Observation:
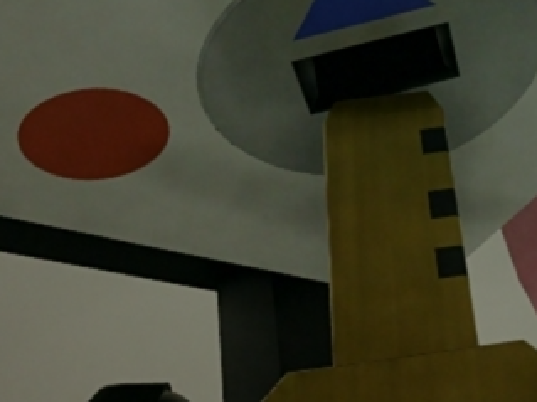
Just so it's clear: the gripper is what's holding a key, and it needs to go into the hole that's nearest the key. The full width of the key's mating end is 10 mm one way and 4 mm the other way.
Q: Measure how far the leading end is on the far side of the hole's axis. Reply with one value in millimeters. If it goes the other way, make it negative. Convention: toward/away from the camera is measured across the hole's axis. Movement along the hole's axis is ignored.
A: 2.6

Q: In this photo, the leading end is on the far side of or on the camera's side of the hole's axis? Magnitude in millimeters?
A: far side, 2.6 mm

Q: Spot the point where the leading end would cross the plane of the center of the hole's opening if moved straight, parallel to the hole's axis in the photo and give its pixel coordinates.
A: (379, 88)

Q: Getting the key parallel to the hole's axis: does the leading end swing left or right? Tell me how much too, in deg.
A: left, 5°

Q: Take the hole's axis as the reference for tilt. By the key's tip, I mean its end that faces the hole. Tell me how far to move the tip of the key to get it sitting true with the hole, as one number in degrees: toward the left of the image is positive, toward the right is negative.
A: 5°

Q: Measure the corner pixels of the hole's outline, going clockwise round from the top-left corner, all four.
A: (300, 64), (441, 28), (451, 73), (316, 108)

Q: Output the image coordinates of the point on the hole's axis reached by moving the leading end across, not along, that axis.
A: (380, 82)

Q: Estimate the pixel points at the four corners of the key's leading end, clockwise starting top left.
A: (327, 96), (433, 83), (435, 106), (331, 118)

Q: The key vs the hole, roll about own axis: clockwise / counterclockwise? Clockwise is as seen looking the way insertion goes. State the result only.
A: clockwise

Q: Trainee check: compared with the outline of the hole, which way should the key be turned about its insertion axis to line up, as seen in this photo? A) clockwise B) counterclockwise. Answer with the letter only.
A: B

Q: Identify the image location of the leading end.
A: (382, 101)

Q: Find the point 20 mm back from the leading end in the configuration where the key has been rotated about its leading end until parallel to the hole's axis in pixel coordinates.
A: (426, 315)

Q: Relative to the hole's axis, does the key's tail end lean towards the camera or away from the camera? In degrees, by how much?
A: towards, 1°

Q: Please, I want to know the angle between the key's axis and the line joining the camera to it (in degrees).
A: 50°

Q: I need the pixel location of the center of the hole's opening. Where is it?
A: (378, 69)
